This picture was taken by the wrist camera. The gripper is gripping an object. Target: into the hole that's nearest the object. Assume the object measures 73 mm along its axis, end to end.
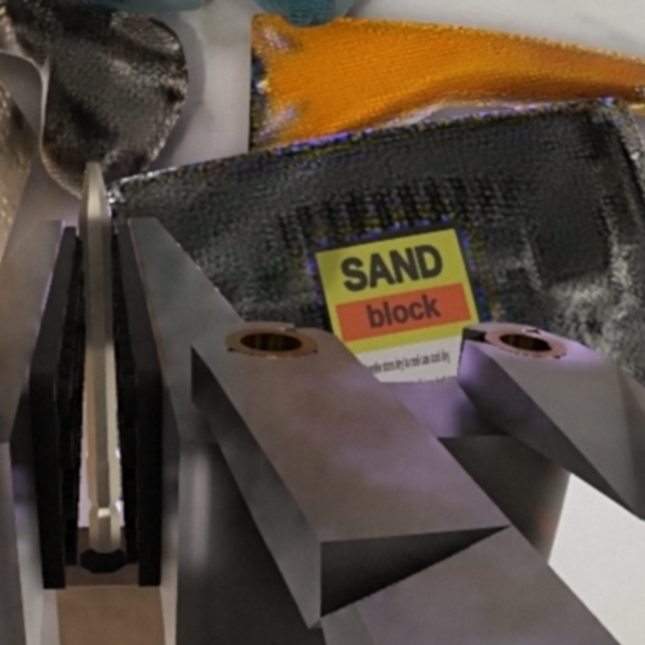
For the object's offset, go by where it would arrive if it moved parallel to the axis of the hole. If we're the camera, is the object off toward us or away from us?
away from us
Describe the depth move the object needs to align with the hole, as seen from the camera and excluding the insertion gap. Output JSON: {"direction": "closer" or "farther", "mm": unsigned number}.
{"direction": "closer", "mm": 3}
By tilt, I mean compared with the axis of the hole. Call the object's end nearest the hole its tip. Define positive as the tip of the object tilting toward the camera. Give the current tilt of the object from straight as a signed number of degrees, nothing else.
-5
